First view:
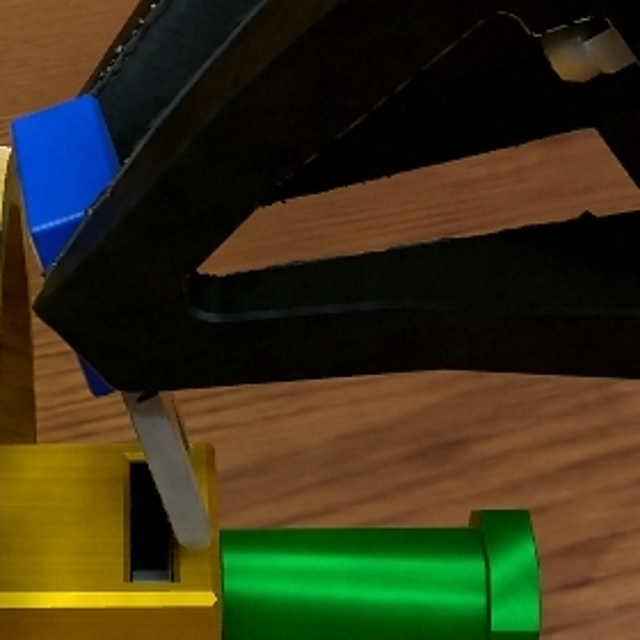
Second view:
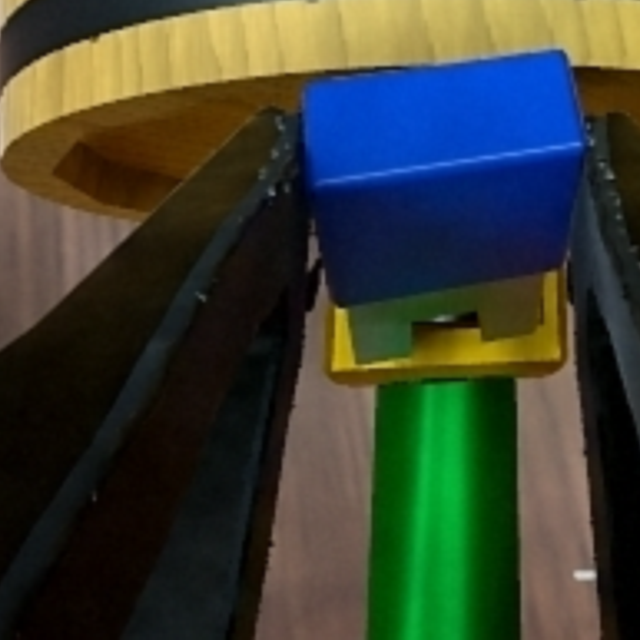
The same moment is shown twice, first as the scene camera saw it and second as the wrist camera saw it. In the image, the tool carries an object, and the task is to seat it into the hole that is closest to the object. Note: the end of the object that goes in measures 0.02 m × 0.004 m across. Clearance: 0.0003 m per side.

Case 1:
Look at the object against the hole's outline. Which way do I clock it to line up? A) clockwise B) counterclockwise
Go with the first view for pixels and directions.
A
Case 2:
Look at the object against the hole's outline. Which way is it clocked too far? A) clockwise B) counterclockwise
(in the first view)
B
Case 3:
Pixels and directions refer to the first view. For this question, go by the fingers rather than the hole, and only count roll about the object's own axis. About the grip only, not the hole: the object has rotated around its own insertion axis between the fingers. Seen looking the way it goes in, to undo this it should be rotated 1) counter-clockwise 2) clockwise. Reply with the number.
2
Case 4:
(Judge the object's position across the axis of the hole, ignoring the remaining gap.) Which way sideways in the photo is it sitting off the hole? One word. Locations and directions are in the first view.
right
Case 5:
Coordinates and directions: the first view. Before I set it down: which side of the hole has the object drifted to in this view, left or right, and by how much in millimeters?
Right, 4 millimeters
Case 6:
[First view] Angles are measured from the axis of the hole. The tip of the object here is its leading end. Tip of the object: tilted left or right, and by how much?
Right by 16°
